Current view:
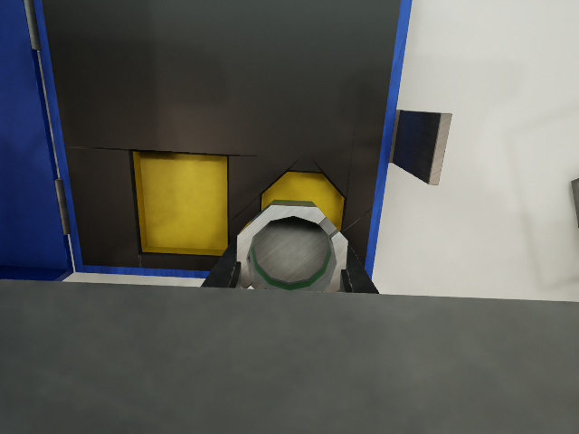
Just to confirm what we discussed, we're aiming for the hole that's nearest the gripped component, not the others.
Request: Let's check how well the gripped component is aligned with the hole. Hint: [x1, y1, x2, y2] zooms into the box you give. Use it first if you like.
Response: [200, 150, 380, 330]
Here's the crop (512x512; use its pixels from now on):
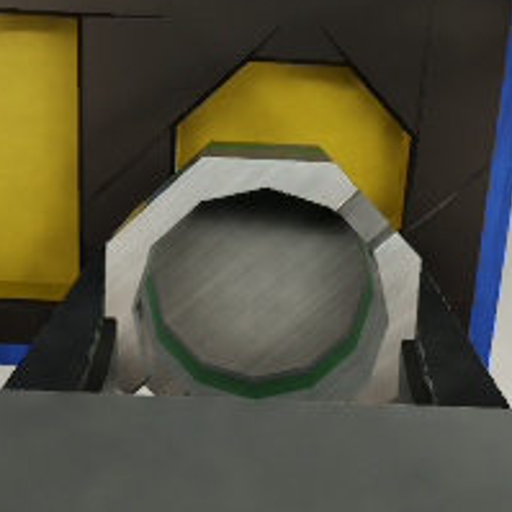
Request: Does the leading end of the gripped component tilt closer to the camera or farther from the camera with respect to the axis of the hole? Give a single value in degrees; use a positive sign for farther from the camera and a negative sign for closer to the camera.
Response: 12
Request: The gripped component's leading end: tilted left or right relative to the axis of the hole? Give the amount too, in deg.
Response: Left, 1°
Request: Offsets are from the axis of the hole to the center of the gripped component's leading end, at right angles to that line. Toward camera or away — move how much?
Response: 6.2 mm toward the camera.
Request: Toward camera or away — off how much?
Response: 6.2 mm away from the camera.
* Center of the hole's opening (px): (289, 180)
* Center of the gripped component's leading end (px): (258, 269)
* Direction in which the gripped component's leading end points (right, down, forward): [0.00, -0.12, 0.99]
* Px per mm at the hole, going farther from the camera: 5.1
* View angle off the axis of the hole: 18°
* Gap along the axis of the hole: 27.0 mm
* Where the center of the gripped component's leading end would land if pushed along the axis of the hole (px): (258, 213)
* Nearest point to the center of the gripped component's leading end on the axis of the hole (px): (294, 232)
